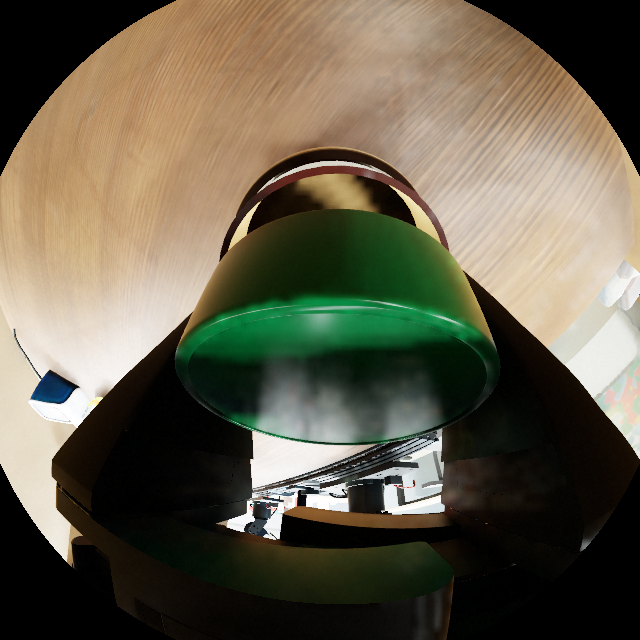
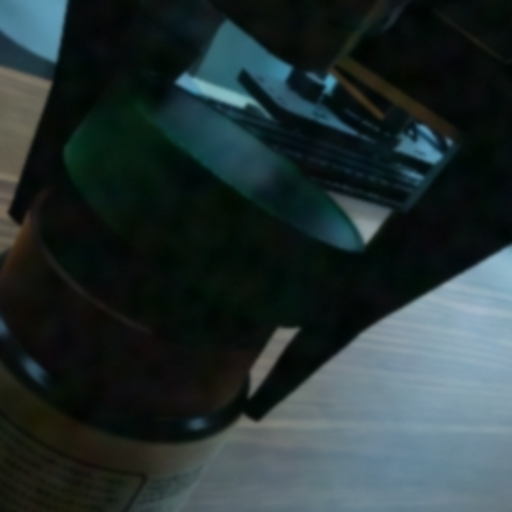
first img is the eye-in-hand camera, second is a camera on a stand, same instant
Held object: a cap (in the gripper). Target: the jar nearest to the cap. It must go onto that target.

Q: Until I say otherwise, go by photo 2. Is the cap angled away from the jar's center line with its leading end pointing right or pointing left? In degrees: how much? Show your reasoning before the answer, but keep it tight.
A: Leading end at [195, 227]
20 mm back along its center line: [246, 157]
If it were straight, that would be at [236, 154]
The difference has a component of 10.7 px right
At about 4.55 px/mm, that's 10.7 / 4.55 = 2.4 mm
Its back end leans asin(2.4 / 20) = 7° that way, so its leading end points left
So: left, 7 deg

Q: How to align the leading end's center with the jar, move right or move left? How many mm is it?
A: left, 3.2 mm

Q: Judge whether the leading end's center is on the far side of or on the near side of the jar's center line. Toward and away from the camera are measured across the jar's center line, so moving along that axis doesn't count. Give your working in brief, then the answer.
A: Photo 2: leading end at [195, 227], jar at [162, 257]
Photo 1: leading end at [338, 337], jar at [337, 291]
Let g be the gap along the axis, d the offset away from photo 2's camera, and s the offset to the right in photo 2
s ≈ 3.2 mm
In photo 2 it looks 9.5 mm out along the axis: 0.89 g + 0.46 d - 0.01 s = 9.5
In photo 1 it looks 11.6 mm out along the axis: 0.56 g + 0.81 d + 0.19 s = 11.6
Solving: g = 5.8 mm, d = 9.6 mm
So: far side

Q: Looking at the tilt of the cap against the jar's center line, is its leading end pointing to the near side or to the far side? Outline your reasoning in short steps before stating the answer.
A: If it were straight, the cap would be seen about 66° from end-on
It's seen about 72° from end-on
Its back end leans 72 - 66 = 6° to the far side, so its leading end points to the near side
So: near side
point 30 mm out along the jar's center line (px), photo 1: [347, 400]
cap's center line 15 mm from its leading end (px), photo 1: [336, 391]
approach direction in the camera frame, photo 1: [0.00, -0.65, 0.76]
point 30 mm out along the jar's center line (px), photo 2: [225, 141]
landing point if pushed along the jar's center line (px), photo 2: [184, 246]
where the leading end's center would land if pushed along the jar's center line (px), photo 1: [337, 322]
